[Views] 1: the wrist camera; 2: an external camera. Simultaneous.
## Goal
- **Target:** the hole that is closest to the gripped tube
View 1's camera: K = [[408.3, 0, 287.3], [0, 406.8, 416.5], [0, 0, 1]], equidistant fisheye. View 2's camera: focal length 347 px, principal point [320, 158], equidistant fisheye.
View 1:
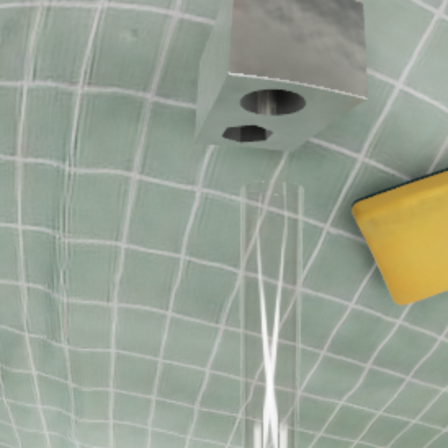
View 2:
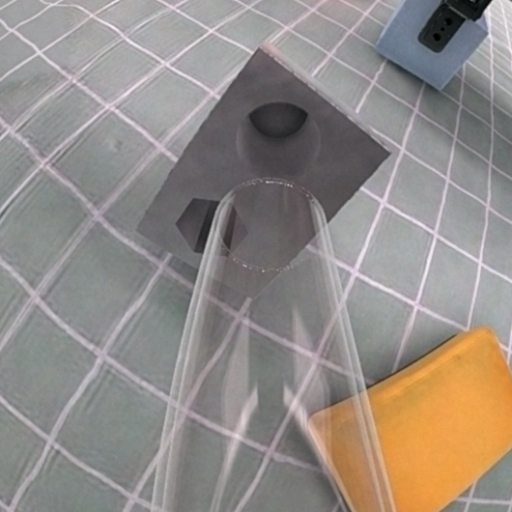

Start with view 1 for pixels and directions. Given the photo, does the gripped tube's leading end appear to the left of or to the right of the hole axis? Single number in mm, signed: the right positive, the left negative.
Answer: 0.3
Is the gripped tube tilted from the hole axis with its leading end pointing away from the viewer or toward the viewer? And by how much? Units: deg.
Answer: toward, 1°
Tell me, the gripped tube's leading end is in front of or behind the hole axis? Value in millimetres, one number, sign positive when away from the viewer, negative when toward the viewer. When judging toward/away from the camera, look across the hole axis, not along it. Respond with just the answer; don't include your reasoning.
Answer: 6.1
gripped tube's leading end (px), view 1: [272, 187]
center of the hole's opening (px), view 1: [272, 103]
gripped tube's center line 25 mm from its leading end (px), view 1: [271, 261]
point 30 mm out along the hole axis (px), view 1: [271, 187]
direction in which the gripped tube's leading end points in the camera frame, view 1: [0.02, -0.94, -0.33]
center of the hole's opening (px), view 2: [278, 143]
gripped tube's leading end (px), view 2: [270, 228]
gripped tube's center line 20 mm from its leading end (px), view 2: [268, 312]
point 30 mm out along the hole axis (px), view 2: [279, 203]
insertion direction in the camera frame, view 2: [-0.12, -0.36, 0.92]
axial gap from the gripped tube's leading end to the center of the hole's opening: 28.5 mm
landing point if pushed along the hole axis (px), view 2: [271, 166]
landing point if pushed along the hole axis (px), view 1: [273, 110]
